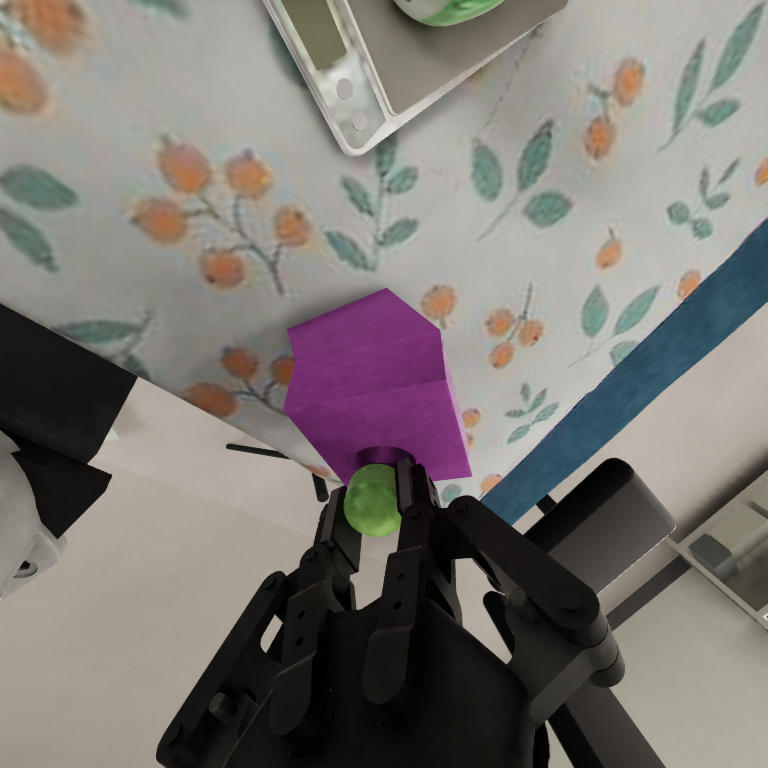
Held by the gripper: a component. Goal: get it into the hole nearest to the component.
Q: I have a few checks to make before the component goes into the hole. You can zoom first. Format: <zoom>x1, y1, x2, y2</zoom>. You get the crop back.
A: <zoom>320, 410, 440, 530</zoom>
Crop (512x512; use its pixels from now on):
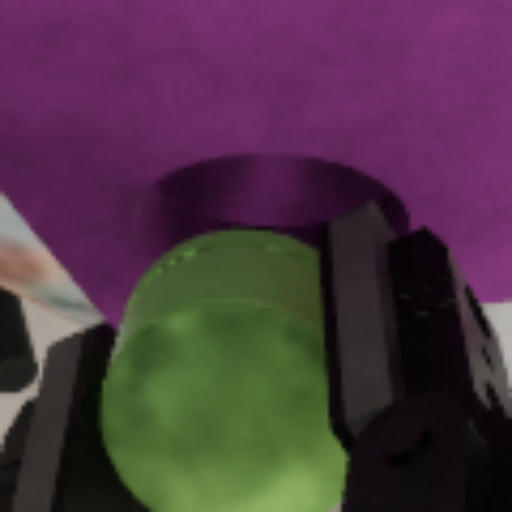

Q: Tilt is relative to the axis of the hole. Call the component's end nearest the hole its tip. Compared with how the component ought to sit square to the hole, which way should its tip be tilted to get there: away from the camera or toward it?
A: Toward it

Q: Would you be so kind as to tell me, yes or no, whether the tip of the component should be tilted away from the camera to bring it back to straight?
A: No

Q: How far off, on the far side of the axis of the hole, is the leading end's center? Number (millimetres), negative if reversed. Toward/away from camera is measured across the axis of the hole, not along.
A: 4.3

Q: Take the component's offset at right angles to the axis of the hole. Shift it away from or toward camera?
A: Toward
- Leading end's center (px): (248, 346)
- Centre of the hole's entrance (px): (271, 228)
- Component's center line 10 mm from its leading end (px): (240, 392)
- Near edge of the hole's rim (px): (274, 153)
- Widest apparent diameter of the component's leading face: 257 px
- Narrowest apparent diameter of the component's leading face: 229 px
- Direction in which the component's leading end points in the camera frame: [0.08, -0.23, 0.97]
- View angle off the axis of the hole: 60.2°
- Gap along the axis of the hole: 13.3 mm
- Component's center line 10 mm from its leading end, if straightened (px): (245, 428)
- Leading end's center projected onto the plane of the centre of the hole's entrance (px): (252, 245)
